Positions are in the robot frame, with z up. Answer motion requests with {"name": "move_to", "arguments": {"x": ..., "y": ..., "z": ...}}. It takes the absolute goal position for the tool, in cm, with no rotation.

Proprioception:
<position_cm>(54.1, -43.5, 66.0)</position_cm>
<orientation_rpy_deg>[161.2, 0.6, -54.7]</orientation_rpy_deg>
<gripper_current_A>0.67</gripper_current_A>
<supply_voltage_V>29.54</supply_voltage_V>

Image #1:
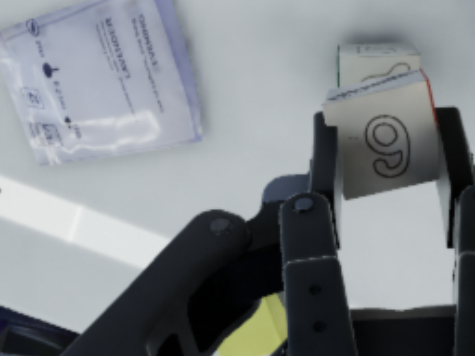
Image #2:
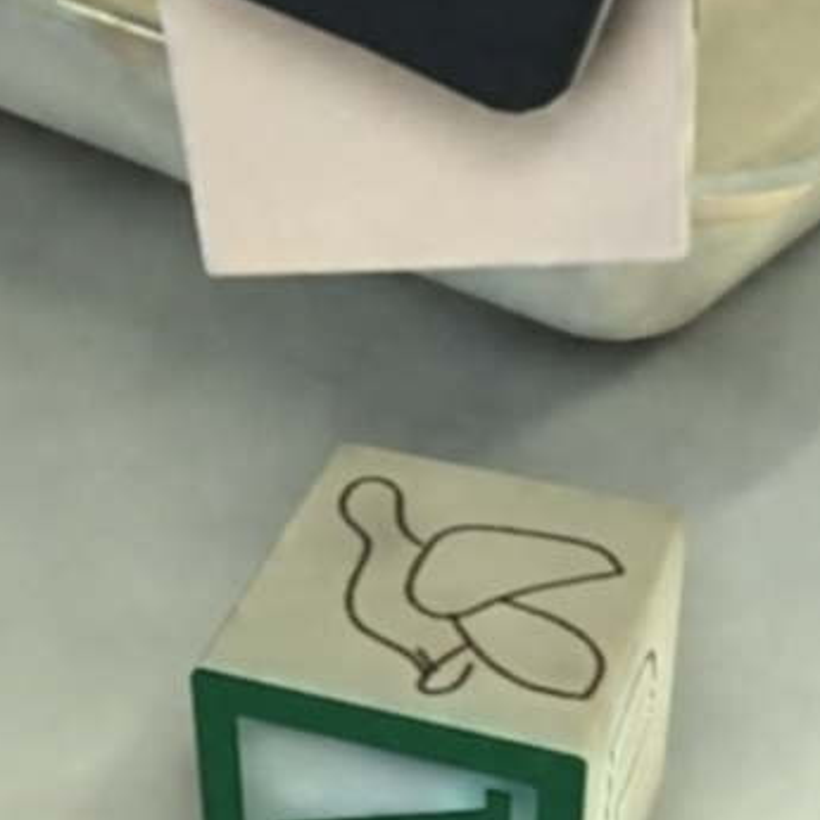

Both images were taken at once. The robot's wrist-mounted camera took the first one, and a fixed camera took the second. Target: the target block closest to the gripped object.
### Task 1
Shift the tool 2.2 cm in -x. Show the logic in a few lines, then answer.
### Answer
Now at (54.1, -43.5, 66.0)
Move by (-2.2, 0.0, 0.0)
x: 54.1 - 2.2 = 51.9
y: -43.5 + 0.0 = -43.5
z: 66.0 + 0.0 = 66.0
Answer: {"name": "move_to", "arguments": {"x": 51.9, "y": -43.5, "z": 66.0}}

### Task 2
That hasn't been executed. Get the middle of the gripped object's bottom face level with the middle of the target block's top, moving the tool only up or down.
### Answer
{"name": "move_to", "arguments": {"x": 54.1, "y": -43.5, "z": 62.5}}
